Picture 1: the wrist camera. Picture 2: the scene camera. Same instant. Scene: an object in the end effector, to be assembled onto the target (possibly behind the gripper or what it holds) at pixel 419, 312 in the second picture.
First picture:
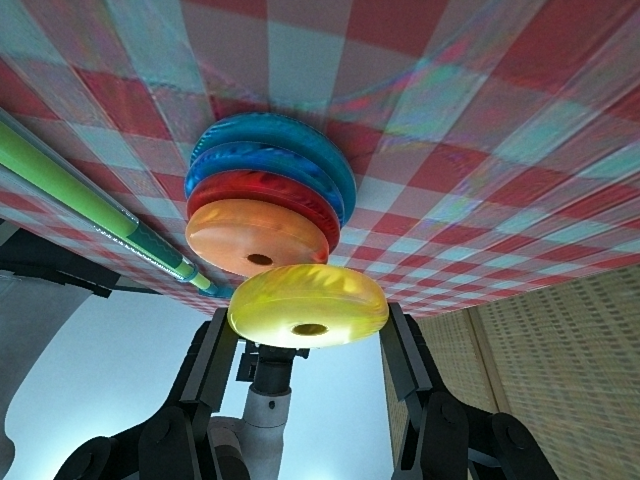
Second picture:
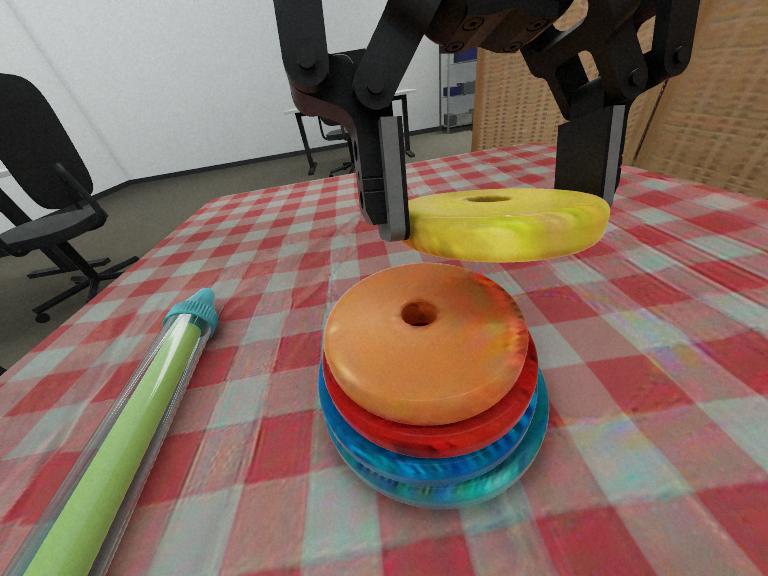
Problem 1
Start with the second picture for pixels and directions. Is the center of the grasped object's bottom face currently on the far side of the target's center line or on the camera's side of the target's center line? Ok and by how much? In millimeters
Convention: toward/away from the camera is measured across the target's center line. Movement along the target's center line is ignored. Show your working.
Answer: The second picture: leading end at (486, 234), target at (419, 312)
The first picture: leading end at (309, 302), target at (260, 260)
Let g be the gap along the axis, d the offset away from the second picture's camera, and s the offset to the right in the second picture
s ≈ 27.4 mm
In the second picture it looks 31.4 mm out along the axis: 0.73 g + 0.68 d - 0.11 s = 31.4
In the first picture it looks 16.3 mm out along the axis: 0.93 g - 0.37 d + 0.05 s = 16.3
Solving: g = 25.4 mm, d = 23.4 mm
Final answer: far side, 23.4 mm

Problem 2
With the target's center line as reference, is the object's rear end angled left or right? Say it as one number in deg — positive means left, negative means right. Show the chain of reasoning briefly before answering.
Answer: Leading end at (486, 234)
10 mm back along its center line: (488, 209)
If it were straight, that would be at (489, 211)
The difference has a component of 0.1 px right
At about 2.63 px/mm, that's 0.1 / 2.63 = 0.0 mm
Its rear end leans asin(0.0 / 10) = 0° that way
Final answer: 0

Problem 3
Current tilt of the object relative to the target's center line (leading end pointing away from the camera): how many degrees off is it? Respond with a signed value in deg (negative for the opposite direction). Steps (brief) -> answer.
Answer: Leading end at (486, 234)
10 mm back along its center line: (488, 209)
If it were straight, that would be at (489, 211)
The difference has a component of 2.2 px away from the camera
At about 1.01 px/mm, that's 2.2 / 1.01 = 2.2 mm
Its rear end leans asin(2.2 / 10) = 13° that way, so its leading end points towards the camera
Final answer: -13
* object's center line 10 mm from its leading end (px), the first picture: (309, 321)
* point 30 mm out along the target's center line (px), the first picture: (248, 308)
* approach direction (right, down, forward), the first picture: [0.07, -0.86, 0.51]
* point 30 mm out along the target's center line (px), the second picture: (414, 253)
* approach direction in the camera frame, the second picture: [0.13, 0.79, 0.60]
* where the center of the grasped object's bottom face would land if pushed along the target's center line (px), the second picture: (481, 282)
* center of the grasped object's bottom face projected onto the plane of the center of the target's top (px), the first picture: (314, 259)
